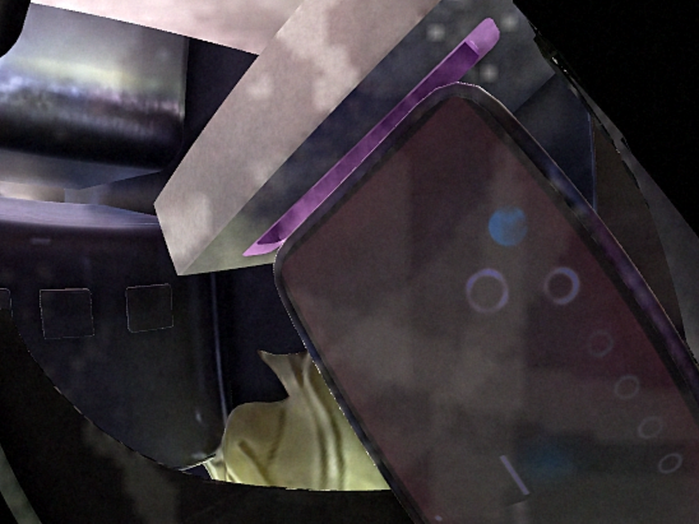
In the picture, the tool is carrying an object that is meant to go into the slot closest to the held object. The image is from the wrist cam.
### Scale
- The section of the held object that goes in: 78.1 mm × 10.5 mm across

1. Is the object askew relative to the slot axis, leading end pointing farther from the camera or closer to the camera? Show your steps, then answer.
Leading end at (354, 177)
50 mm back along its center line: (465, 346)
If it were straight, that would be at (462, 346)
The difference has a component of 2.0 px closer to the camera
At about 0.64 px/mm, that's 2.0 / 0.64 = 3.1 mm
Its tail end leans asin(3.1 / 50) = 4° that way, so its leading end points farther from the camera
=> farther
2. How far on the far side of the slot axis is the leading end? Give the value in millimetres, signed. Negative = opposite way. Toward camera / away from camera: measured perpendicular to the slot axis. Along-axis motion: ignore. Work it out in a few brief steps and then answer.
Leading end at (354, 177), slot at (358, 159)
Gap along the axis ≈ 1.8 mm
Pushed straight in, it lands at (350, 172)
Its miss has a component of 6.5 px farther from the camera
Scale that way ≈ 1.54 px/mm
Offset = 6.5 / 1.54 = 4.2 mm
=> +4.2
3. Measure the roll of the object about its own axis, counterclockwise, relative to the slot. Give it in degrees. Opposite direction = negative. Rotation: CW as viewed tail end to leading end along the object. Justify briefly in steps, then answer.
Across its leading end, its midline runs from (283, 247) to (443, 85)
Matched to the slot, that would run from (282, 247) to (444, 86)
So it's rolled about 1° counterclockwise
=> +1
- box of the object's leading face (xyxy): [271, 79, 451, 248]
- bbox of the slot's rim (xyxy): [254, 37, 482, 245]
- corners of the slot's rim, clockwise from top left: (254, 245), (469, 37), (482, 54), (281, 242)
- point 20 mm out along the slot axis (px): (402, 225)
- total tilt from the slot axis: 4°
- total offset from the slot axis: 5.5 mm
